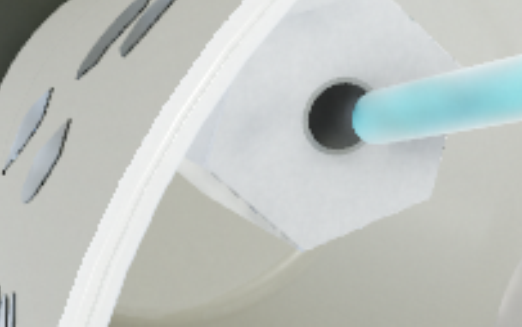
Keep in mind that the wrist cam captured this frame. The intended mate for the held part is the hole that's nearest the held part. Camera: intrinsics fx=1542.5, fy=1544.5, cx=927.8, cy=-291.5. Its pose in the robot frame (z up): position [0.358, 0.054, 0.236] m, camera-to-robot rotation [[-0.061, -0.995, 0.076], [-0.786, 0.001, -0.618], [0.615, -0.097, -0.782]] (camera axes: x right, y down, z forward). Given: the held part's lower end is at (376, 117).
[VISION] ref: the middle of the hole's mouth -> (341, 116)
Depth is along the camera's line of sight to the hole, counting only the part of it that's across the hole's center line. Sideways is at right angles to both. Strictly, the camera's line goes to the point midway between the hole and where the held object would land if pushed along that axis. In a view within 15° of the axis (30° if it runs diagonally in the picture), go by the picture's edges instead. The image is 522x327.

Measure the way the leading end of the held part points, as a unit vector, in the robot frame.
[-0.17, 0.02, -0.98]
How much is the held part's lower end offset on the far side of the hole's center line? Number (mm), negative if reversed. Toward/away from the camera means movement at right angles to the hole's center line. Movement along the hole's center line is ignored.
1.4
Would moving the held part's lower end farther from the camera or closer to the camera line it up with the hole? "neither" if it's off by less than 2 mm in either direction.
neither
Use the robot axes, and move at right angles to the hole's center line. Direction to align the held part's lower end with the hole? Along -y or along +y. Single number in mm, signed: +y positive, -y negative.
1.8
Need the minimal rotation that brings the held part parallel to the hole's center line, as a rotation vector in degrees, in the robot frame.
[-1, -10, 0]
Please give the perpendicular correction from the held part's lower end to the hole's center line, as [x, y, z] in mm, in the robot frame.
[-0.5, 1.8, 0.0]
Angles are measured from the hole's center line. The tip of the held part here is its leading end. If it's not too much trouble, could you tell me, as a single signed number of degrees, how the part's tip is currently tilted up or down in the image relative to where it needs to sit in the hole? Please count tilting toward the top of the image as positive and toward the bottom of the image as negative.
-9.3°
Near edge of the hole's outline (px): (311, 105)
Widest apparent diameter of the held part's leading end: 56 px
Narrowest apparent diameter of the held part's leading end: 52 px
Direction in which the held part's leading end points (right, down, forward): [-0.61, 0.27, 0.75]
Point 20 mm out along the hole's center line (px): (391, 132)
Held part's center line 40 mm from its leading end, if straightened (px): (492, 155)
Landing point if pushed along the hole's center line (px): (354, 110)
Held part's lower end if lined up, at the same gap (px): (363, 123)
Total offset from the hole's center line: 1.9 mm
